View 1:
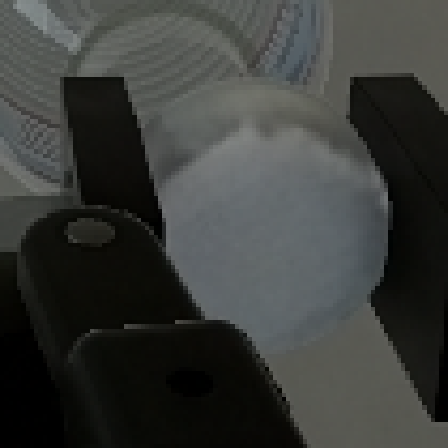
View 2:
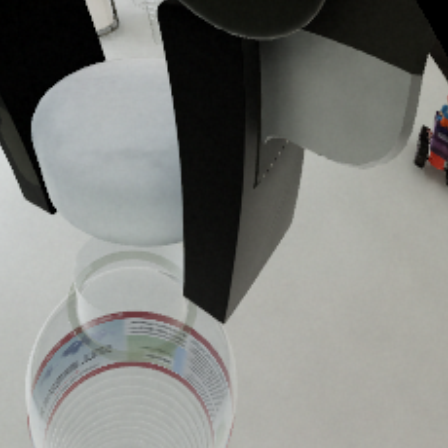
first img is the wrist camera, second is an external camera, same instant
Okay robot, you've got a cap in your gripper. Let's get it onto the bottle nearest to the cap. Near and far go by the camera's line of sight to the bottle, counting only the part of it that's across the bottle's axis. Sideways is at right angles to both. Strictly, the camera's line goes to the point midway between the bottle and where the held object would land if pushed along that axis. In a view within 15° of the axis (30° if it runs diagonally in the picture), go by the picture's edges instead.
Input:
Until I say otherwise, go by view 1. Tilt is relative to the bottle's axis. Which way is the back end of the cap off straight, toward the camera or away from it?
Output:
Away from the camera, by 4°.
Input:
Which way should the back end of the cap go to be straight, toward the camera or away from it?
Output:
Toward the camera, by 4°.
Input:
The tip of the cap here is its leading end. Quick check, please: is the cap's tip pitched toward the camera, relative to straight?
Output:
Yes
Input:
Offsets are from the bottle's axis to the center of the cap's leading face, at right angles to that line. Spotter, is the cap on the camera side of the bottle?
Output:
No
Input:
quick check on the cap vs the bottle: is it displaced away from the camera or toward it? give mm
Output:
away from the camera, 2.3 mm
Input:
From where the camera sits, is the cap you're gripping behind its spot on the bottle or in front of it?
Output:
Behind
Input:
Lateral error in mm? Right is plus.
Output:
4.4 mm
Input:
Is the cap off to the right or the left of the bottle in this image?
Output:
The right
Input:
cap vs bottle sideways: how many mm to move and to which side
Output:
4.4 mm, left
